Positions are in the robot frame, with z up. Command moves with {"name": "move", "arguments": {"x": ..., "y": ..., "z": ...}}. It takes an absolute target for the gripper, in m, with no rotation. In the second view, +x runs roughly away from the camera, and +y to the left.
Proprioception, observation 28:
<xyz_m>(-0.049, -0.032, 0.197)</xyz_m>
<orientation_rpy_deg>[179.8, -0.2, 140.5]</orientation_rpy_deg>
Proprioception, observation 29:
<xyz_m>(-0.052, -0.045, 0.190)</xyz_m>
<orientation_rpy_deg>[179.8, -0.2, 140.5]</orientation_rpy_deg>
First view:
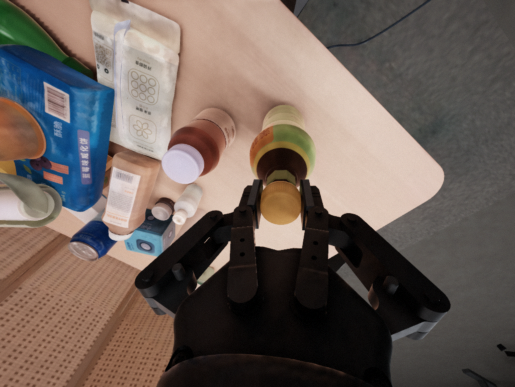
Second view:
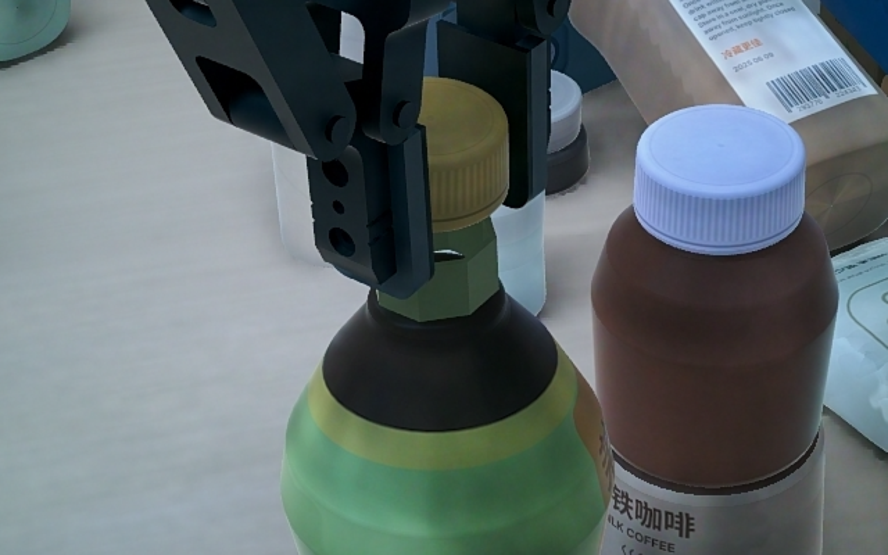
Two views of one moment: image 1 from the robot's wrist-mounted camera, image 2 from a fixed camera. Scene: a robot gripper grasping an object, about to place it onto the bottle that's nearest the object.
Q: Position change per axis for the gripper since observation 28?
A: (-0.003, -0.013, -0.007)
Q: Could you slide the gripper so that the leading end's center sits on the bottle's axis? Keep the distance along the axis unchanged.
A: {"name": "move", "arguments": {"x": -0.052, "y": -0.045, "z": 0.190}}
